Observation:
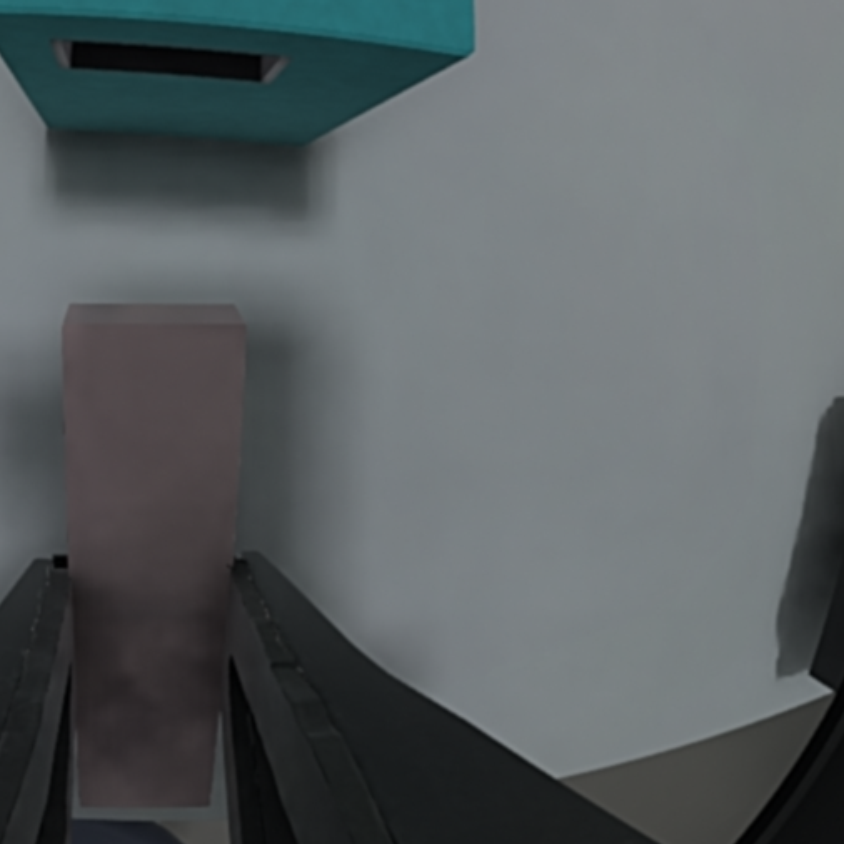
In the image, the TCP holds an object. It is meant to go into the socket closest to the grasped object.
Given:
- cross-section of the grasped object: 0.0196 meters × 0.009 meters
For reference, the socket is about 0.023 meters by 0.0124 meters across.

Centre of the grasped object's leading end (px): (153, 313)
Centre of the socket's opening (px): (168, 61)
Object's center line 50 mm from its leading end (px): (147, 667)
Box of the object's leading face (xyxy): [61, 303, 246, 323]
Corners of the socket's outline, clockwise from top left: (60, 40), (281, 57), (260, 81), (69, 67)
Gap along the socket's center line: 0.0281 m
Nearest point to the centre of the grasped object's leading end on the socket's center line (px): (152, 313)
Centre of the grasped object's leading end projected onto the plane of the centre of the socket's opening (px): (169, 63)

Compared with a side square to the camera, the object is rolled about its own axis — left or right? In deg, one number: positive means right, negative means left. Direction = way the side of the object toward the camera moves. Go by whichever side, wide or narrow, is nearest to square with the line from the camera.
2

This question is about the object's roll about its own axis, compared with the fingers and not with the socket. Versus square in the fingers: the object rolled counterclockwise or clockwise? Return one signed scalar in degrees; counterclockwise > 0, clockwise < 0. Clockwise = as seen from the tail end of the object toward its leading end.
1

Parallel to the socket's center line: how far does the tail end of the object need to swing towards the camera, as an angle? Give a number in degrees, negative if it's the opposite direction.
9

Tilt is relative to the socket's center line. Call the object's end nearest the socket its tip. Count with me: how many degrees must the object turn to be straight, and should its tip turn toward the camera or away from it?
9 degrees, away from the camera.

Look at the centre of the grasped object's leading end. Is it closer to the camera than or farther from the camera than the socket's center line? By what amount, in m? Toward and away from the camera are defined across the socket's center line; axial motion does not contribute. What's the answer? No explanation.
Farther, 0.0007 m

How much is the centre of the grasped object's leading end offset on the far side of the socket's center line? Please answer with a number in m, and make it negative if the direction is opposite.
0.0007

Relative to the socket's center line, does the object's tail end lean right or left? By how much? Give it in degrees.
Right, 3°

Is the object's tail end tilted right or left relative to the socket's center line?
Right

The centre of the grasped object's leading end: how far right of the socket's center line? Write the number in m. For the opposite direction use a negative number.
0.0001
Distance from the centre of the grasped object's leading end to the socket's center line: 0.0007 m
